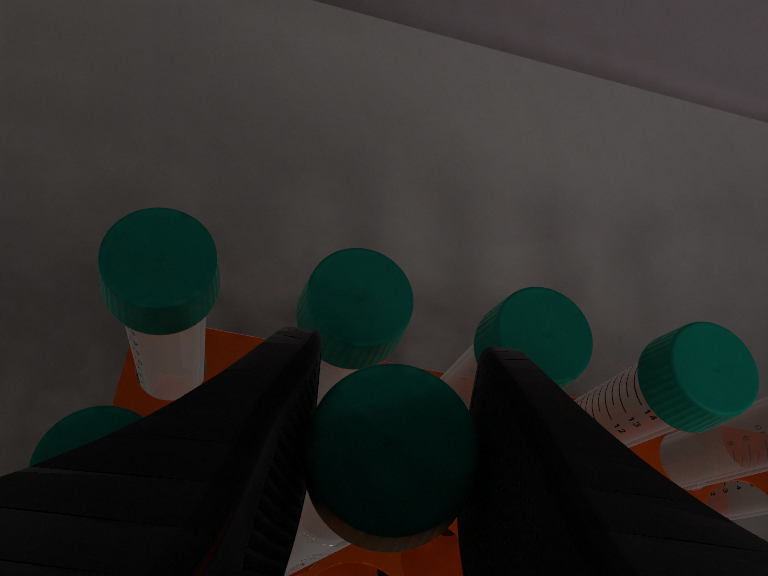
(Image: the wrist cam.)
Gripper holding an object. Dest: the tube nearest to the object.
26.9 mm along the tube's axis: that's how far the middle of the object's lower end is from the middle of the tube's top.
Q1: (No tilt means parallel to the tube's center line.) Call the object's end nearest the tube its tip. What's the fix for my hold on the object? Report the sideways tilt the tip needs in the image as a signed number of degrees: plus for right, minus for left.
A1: -11°
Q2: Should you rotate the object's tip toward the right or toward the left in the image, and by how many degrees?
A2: Toward the left, 11°
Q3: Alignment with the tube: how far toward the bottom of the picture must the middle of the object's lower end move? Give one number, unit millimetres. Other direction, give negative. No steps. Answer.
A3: 0
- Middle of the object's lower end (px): (388, 463)
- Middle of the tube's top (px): (333, 492)
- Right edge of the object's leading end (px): (471, 464)
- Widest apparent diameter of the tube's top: 106 px
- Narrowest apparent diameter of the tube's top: 100 px
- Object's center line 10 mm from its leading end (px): (392, 446)
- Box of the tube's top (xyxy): [281, 441, 382, 547]
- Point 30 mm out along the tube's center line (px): (374, 455)
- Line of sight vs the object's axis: 11 deg
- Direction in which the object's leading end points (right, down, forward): [-0.04, 0.42, 0.91]
